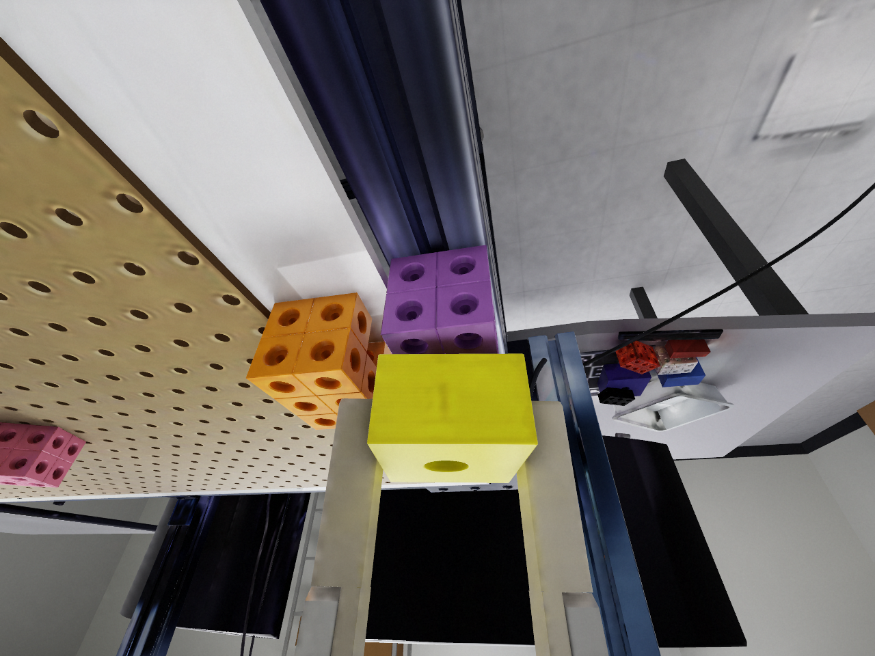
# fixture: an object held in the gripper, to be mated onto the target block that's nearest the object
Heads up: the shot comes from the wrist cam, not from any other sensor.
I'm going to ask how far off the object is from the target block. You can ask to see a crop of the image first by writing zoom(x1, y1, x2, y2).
zoom(330, 290, 560, 520)
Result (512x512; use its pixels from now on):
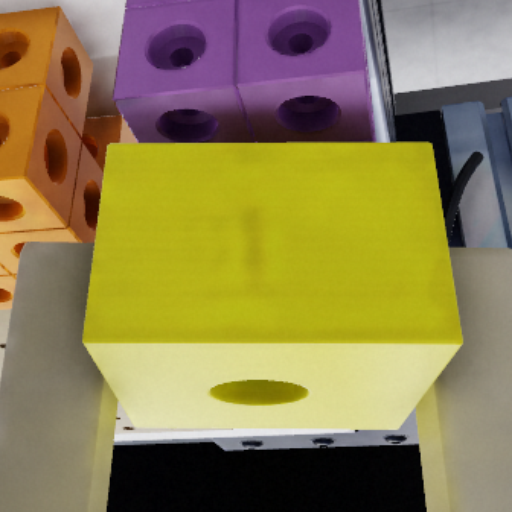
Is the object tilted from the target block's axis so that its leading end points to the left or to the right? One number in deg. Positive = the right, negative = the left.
-0.1
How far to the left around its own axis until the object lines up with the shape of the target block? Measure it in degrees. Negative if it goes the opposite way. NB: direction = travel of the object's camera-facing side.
10.6
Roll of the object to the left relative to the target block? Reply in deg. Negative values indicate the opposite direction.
-10.6
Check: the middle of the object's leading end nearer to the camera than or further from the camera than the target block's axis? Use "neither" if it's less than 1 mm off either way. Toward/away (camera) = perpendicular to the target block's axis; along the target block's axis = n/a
Nearer
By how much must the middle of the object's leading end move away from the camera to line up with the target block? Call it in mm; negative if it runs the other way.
2.3
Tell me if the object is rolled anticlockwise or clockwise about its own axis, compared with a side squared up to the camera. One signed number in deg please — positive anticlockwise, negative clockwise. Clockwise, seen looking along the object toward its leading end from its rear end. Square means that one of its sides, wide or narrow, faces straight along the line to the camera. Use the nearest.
-0.8
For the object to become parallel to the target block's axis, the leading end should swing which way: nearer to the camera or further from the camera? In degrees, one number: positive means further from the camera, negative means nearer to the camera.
0.9
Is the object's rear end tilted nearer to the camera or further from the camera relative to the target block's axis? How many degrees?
Further, 0.9°
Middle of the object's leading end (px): (267,217)
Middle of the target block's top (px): (267,177)
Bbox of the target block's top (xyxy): [108, 70, 387, 251]
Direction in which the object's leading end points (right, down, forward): [0.01, -0.82, 0.58]
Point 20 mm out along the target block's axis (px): (268,279)
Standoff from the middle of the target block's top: 9.3 mm
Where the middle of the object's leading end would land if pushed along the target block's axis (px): (266,171)
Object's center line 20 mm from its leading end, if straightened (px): (268,328)
